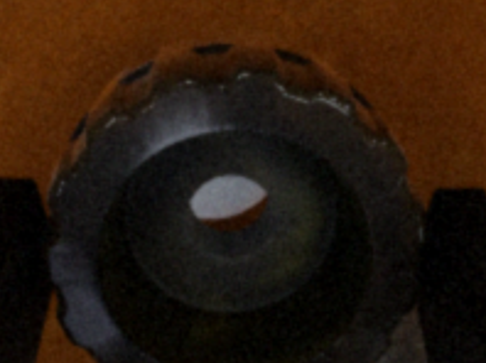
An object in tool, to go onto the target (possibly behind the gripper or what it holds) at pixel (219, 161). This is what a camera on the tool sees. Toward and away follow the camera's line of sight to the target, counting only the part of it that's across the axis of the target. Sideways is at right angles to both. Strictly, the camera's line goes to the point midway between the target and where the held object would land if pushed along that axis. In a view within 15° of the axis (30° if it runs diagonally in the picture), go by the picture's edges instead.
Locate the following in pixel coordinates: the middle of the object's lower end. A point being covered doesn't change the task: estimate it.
(228, 192)
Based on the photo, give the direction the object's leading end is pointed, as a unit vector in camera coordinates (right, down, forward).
[-0.01, -0.30, 0.95]
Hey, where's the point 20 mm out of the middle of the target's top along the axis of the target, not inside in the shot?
(233, 193)
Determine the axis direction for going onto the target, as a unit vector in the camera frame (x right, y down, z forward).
[-0.12, -0.29, 0.95]
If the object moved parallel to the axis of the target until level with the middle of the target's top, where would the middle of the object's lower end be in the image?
(222, 179)
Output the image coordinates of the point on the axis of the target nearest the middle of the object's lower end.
(225, 173)
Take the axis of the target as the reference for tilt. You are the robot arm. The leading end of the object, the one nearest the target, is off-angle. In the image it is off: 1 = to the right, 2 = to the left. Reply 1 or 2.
1
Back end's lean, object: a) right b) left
b
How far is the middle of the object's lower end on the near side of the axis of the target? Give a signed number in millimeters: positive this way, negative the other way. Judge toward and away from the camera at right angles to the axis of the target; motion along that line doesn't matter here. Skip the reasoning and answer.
-3.9
